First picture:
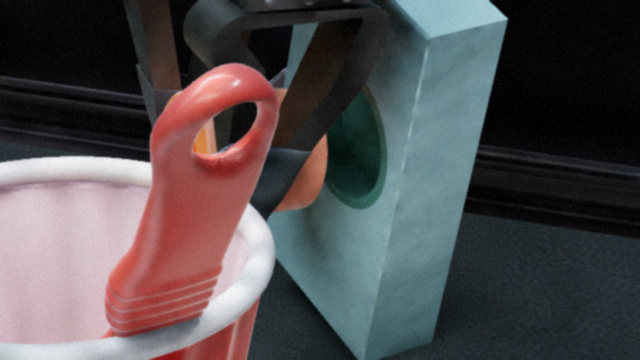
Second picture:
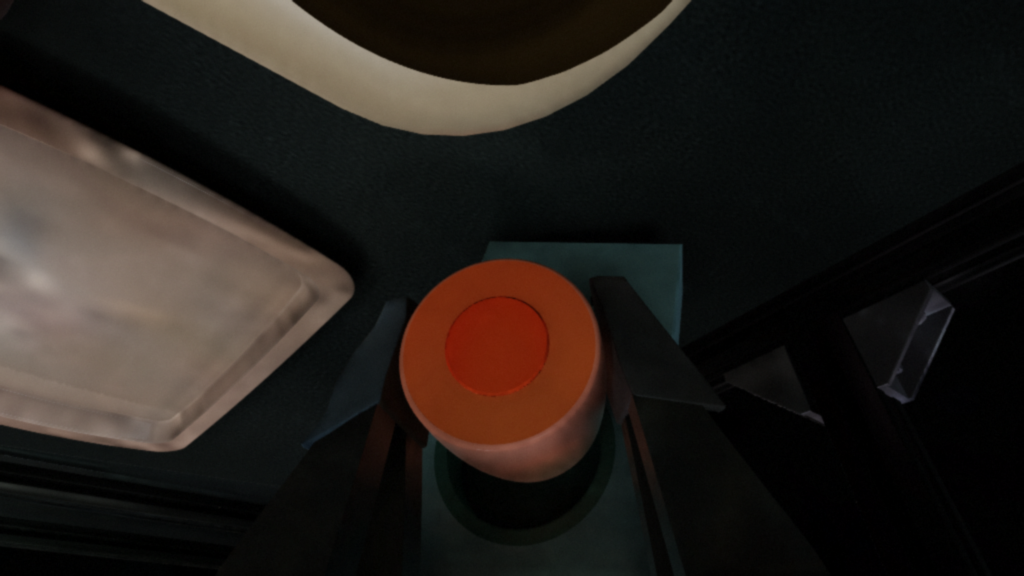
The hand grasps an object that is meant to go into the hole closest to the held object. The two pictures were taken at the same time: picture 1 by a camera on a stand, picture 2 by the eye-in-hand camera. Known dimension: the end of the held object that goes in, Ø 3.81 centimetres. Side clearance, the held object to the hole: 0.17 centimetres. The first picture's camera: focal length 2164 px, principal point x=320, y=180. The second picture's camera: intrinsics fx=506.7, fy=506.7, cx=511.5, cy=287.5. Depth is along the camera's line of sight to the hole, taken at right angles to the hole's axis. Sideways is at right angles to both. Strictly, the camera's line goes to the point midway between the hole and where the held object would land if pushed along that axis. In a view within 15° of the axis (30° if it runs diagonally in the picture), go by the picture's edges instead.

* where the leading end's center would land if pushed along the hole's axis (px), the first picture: x=335, y=139

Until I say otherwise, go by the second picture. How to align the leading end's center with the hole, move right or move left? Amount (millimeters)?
left, 6.3 mm

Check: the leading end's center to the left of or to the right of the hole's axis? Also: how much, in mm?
right, 6.3 mm

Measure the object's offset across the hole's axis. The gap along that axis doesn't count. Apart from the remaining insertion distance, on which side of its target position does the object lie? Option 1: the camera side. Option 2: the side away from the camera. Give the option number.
2

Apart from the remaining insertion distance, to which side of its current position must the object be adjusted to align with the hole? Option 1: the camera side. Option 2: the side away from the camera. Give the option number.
1

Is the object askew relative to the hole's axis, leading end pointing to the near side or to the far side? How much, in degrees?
far side, 12°

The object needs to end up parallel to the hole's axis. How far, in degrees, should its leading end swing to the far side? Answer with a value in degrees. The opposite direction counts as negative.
-12
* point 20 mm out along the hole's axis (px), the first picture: x=287, y=147
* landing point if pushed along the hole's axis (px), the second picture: x=538, y=425
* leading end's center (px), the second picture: x=527, y=404
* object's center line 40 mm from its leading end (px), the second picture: x=496, y=343
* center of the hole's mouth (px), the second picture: x=521, y=443
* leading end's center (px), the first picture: x=300, y=149
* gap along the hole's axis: 12.7 mm
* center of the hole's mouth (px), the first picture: x=343, y=132
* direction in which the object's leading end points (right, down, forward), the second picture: [0.17, 0.47, 0.87]
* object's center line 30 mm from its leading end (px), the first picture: x=211, y=151
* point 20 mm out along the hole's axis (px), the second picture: x=500, y=411

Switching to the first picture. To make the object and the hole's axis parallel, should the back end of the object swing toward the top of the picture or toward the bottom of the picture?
down

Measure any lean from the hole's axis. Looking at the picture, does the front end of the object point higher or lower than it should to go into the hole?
lower
